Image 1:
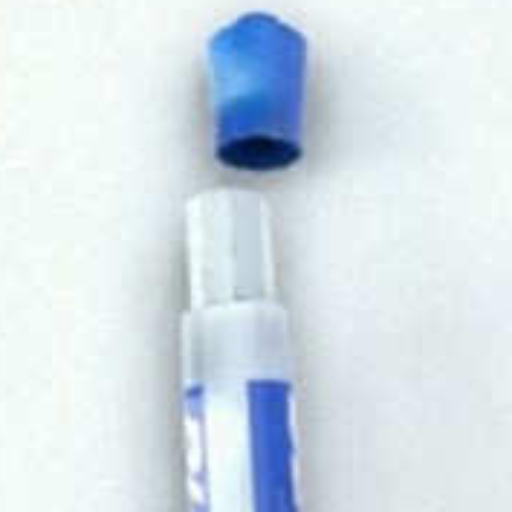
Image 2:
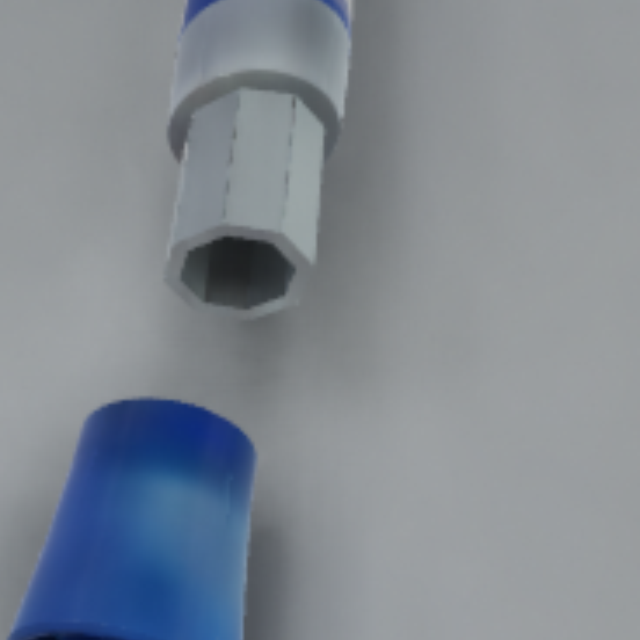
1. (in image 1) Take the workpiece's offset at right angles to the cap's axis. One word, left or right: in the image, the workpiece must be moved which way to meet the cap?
right

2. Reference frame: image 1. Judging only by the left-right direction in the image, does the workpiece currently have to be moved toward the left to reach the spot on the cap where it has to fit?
No

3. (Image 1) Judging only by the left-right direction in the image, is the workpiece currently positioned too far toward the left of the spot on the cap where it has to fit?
Yes

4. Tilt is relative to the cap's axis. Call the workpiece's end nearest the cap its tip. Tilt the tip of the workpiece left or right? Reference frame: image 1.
Right

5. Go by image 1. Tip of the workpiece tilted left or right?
Left

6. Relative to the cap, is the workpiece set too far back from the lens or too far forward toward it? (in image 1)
Too far forward toward the lens, 9.2 mm.

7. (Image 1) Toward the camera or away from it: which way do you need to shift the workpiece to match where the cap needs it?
Away

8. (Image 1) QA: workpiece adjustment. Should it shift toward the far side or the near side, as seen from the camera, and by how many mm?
Far side, 9.2 mm
